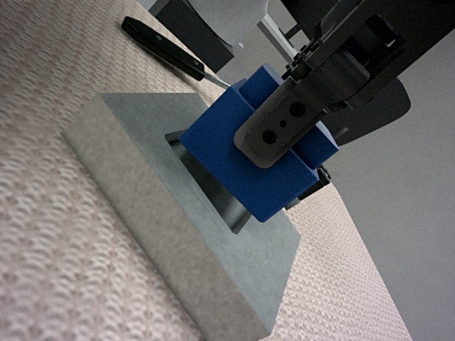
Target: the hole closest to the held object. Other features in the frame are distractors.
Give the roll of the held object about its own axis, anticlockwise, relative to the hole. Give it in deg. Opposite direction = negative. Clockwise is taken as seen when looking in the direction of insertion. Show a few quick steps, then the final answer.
Across its leading end, its midline runs from (192,127) to (265,201)
Matched to the hole, that would run from (196,125) to (264,205)
So it's rolled about 11° anticlockwise
So: 11
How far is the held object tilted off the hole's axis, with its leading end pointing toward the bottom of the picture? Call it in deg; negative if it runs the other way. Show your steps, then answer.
Leading end at (229,165)
10 mm back along its center line: (242,154)
If it were straight, that would be at (242,155)
The difference has a component of 1.6 px toward the top of the picture
At about 1.75 px/mm, that's 1.6 / 1.75 = 0.9 mm
Its tail end leans asin(0.9 / 10) = 5° that way, so its leading end points toward the bottom of the picture
So: 5
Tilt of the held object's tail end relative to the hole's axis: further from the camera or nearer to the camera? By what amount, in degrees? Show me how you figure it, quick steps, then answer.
If it were straight, the held object would be seen about 67° from end-on
It's seen about 71° from end-on
Its tail end leans 71 - 67 = 4° further from the camera, so its leading end points nearer to the camera
So: further, 4°
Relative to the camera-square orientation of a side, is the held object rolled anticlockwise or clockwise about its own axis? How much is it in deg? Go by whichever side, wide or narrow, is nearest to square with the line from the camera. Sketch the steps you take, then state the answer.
Across its leading end, its midline runs from (192,127) to (265,201)
Square to the camera, that would run from (194,126) to (264,204)
So it's rolled about 7° anticlockwise
So: anticlockwise, 7°
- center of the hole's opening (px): (220,171)
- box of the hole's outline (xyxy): [162, 123, 263, 236]
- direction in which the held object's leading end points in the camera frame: [-0.70, 0.62, 0.35]
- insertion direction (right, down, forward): [-0.74, 0.54, 0.40]
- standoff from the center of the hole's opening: 7.3 mm
